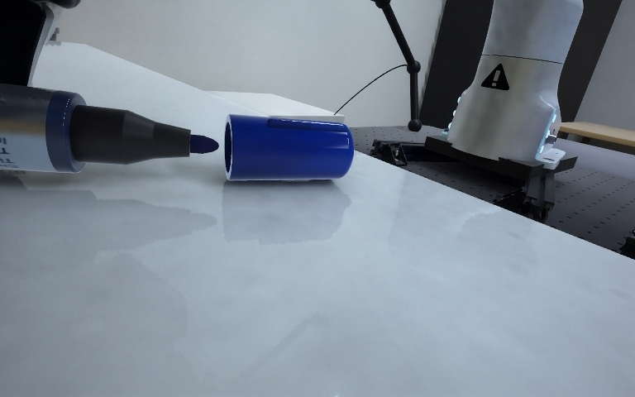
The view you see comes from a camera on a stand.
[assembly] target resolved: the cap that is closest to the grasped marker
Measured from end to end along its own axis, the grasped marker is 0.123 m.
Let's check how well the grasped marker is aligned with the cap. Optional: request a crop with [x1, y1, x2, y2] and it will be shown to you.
[110, 80, 260, 230]
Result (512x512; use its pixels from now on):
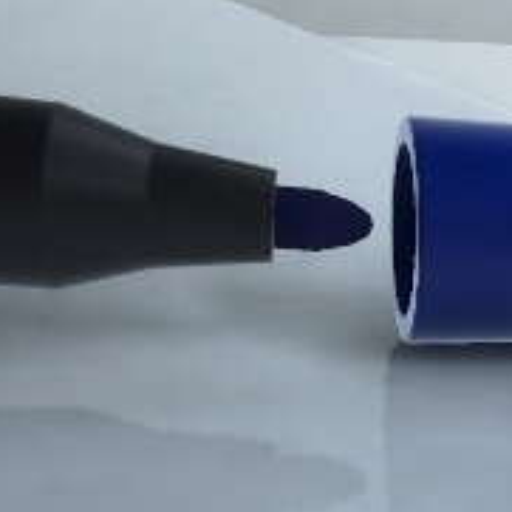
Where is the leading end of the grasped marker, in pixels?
(373, 225)
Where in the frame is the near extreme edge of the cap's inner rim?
(416, 230)
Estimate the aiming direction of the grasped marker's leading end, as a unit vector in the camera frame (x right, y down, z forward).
[0.95, 0.05, 0.31]
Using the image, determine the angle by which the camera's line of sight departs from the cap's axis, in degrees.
82.5°
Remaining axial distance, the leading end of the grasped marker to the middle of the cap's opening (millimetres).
2.7 mm
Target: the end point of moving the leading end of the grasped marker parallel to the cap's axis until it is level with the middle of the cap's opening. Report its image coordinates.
(410, 226)
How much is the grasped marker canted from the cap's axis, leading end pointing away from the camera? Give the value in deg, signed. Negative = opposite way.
-4.0
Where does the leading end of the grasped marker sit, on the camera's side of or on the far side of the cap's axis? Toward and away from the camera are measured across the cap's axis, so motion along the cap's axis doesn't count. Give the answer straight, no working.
camera's side
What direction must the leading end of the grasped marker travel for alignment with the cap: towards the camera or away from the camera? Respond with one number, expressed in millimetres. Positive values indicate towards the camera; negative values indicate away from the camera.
-3.8
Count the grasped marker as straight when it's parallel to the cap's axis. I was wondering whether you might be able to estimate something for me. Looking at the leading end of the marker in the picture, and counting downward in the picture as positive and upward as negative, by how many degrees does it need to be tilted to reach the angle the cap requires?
-3.2°
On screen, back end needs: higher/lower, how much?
Lower, 3.2°
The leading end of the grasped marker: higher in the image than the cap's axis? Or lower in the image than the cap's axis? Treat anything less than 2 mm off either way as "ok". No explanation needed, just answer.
ok
